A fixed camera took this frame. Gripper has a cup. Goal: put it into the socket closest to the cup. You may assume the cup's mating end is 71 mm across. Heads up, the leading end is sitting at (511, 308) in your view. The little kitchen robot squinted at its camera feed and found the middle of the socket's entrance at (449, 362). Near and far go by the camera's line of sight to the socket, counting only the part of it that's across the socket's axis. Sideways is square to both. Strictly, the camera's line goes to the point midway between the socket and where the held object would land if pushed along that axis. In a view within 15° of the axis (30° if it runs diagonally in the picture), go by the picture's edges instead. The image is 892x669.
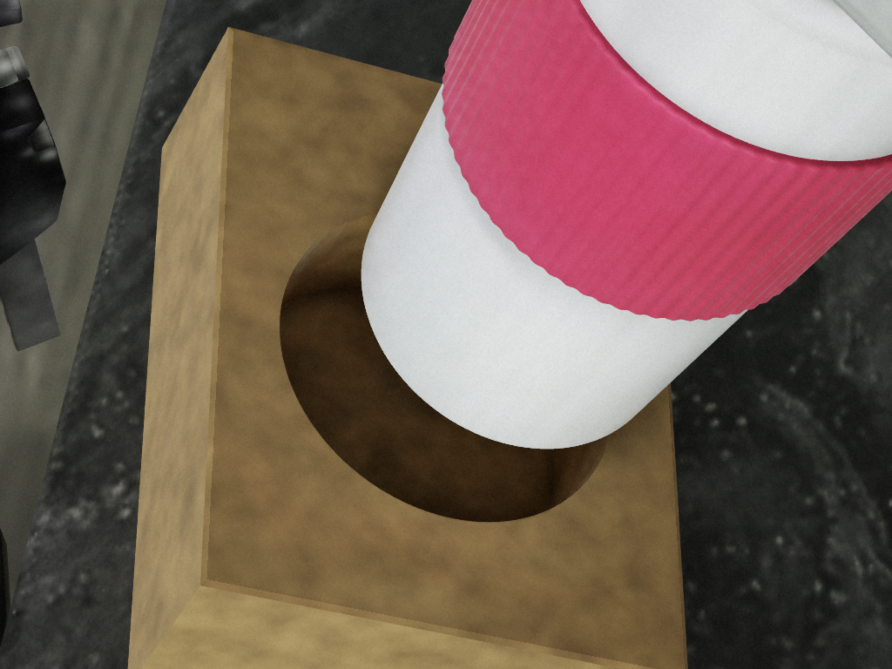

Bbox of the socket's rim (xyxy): [279, 211, 613, 522]
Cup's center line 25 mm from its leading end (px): (558, 245)
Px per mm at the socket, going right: 4.9
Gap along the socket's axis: 3 mm
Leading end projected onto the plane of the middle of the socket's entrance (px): (506, 315)
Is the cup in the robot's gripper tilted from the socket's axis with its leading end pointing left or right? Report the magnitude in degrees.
Right, 1°
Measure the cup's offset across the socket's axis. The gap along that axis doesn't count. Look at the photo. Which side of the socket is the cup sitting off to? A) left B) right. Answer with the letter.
B
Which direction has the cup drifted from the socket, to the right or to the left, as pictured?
It has drifted to the right.
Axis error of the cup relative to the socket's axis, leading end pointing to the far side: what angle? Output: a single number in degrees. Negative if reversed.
3
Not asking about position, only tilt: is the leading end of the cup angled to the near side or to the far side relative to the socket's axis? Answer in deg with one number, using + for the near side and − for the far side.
-3
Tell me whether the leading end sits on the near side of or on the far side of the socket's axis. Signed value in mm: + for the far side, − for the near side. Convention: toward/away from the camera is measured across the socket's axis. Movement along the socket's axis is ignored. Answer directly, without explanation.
19
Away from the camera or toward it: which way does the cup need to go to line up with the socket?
toward
